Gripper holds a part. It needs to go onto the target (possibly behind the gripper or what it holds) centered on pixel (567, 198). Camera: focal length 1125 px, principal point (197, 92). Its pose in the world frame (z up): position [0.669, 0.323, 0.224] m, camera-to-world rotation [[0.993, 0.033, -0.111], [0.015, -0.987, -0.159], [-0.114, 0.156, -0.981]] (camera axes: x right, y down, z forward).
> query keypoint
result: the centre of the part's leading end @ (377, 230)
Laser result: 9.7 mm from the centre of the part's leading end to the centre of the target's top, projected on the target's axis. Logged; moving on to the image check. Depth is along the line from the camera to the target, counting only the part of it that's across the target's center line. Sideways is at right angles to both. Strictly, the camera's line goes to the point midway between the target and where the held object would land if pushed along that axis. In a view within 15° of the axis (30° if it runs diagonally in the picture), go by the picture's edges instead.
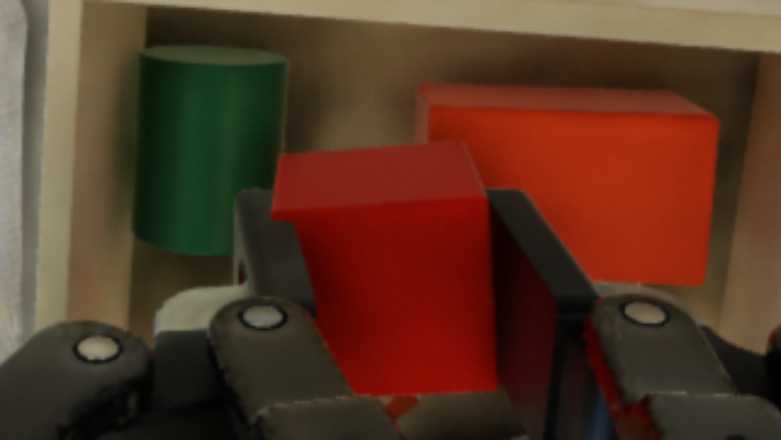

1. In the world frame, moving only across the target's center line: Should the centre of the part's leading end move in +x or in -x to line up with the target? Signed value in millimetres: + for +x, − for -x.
+32.1

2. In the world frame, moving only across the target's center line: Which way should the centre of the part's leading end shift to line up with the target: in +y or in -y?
+y

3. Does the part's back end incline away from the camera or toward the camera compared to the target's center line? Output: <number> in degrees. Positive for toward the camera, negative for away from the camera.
-4

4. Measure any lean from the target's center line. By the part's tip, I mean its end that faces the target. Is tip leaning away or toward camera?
toward

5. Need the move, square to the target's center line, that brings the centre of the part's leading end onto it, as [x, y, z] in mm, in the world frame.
[32.1, 4.4, 0.0]

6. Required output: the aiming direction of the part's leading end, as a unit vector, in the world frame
[0.00, 0.08, -1.00]

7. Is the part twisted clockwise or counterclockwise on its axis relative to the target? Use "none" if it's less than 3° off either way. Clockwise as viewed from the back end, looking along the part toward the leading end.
counterclockwise

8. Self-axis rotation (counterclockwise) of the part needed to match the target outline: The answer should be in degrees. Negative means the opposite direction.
-7

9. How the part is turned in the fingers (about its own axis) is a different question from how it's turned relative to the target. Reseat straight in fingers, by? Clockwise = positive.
+7°

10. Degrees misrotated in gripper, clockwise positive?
-7°

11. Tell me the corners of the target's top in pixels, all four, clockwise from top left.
(429, 107), (722, 117), (707, 289), (421, 274)

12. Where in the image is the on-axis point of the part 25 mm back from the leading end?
(384, 292)

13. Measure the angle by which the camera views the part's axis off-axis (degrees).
21°

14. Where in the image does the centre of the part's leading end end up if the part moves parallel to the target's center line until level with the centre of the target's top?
(374, 214)

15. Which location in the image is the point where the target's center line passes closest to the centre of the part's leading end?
(580, 213)

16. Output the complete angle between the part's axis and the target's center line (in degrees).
5°
